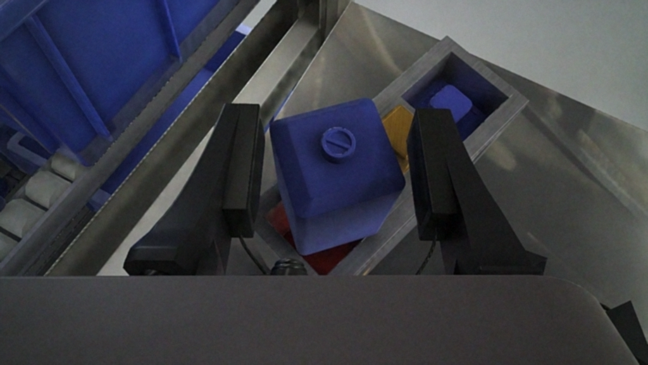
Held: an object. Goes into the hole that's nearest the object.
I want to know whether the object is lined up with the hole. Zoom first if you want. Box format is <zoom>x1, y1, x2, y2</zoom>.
<zoom>230, 100, 470, 340</zoom>
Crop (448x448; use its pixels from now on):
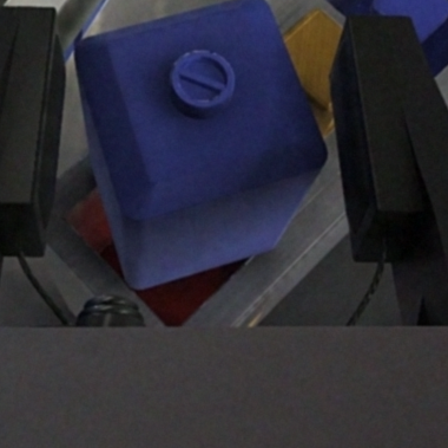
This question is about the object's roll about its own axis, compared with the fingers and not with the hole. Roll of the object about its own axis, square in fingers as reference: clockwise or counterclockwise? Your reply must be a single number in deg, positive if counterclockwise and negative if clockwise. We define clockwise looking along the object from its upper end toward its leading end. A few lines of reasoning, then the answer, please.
Across its leading end, its midline runs from [107, 221] to [256, 178]
Square in the fingers, that would run from [104, 198] to [261, 201]
So it's rolled about 18° counterclockwise
=> 18
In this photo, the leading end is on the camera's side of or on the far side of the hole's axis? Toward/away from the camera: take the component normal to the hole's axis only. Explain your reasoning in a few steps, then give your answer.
Leading end at [183, 199], hole at [177, 218]
Gap along the axis ≈ 2.4 mm
Pushed straight in, it lands at [182, 202]
Its miss has a component of 16.2 px away from the camera
Scale that way ≈ 3.35 px/mm
Offset = 16.2 / 3.35 = 4.8 mm
=> far side
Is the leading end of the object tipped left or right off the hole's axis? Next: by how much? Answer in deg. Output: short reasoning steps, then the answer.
Leading end at [183, 199]
50 mm back along its center line: [193, 133]
If it were straight, that would be at [191, 134]
The difference has a component of 2.1 px right
At about 4.37 px/mm, that's 2.1 / 4.37 = 0.5 mm
Its upper end leans asin(0.5 / 50) = 1° that way, so its leading end points left
=> 1 degree left
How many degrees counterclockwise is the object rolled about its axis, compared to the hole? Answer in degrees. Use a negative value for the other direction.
-26
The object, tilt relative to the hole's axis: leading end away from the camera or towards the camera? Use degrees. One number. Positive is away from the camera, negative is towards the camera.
0
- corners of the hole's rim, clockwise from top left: [62, 217], [182, 112], [291, 218], [172, 334]
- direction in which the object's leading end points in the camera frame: [-0.04, 0.36, 0.93]
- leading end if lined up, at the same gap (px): [177, 215]
